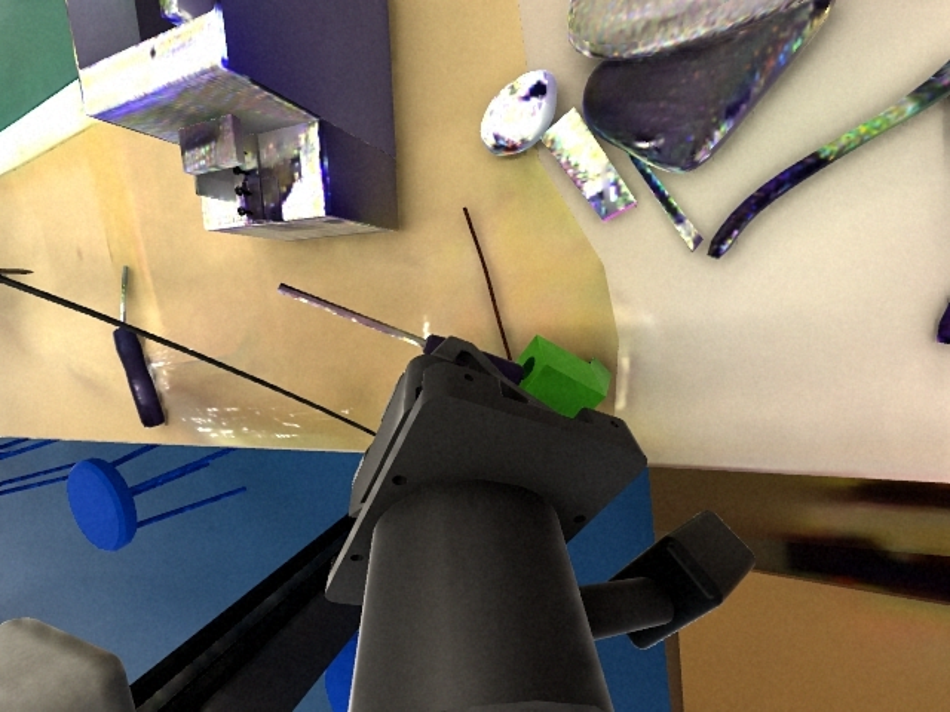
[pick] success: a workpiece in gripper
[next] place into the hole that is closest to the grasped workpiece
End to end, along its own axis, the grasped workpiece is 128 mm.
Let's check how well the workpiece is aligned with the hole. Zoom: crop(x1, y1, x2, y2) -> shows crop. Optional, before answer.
crop(440, 300, 590, 450)
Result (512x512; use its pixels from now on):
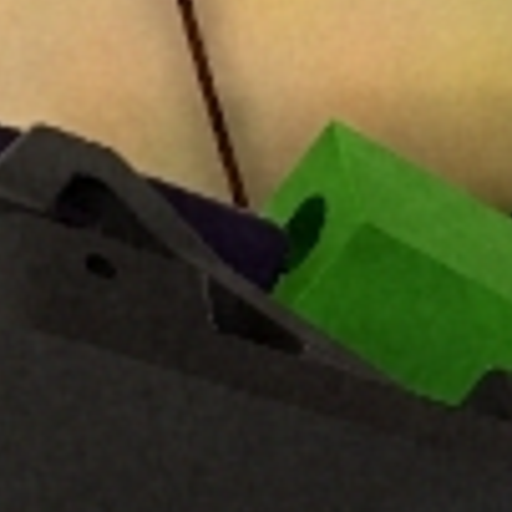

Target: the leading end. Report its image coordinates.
(277, 263)

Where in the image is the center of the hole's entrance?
(301, 233)

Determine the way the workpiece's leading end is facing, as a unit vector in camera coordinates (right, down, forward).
[0.91, 0.33, 0.27]

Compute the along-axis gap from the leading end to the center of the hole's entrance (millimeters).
2 mm

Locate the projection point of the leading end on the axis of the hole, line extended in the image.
(292, 229)

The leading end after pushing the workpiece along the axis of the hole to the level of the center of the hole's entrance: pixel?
(285, 267)

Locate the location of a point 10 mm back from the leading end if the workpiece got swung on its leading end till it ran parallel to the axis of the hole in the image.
(226, 236)

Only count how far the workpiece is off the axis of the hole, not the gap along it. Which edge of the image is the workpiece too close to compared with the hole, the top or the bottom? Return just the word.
bottom

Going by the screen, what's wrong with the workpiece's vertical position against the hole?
It's low

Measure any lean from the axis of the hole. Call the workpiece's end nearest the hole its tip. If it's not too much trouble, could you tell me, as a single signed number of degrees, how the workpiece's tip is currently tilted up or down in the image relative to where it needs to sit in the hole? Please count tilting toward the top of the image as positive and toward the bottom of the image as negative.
+7°

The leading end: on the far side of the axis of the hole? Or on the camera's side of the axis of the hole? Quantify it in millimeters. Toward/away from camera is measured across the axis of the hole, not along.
camera's side, 1 mm

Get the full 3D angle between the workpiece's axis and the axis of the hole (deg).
7°
